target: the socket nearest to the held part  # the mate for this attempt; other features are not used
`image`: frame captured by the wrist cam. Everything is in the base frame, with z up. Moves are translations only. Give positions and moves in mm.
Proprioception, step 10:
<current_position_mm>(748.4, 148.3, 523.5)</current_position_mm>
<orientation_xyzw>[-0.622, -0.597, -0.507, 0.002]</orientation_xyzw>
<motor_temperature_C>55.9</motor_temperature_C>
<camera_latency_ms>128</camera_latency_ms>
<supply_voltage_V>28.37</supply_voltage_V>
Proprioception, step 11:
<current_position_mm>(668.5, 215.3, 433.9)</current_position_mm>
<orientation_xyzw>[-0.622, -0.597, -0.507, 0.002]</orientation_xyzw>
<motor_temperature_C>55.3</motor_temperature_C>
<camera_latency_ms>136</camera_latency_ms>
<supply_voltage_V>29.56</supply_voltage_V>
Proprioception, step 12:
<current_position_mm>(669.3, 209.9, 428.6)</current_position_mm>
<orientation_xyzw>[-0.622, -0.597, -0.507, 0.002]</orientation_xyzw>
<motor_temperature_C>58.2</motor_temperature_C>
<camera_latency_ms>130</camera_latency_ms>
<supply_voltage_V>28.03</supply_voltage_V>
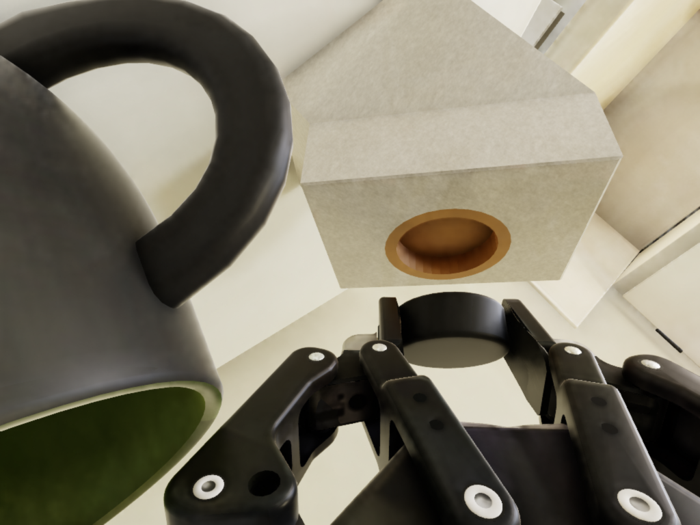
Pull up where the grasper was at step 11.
(668.5, 215.3, 433.9)
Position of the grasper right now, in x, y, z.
(669.3, 209.9, 428.6)
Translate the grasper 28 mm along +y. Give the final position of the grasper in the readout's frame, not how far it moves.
(669.3, 237.9, 428.6)
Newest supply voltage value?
28.03 V
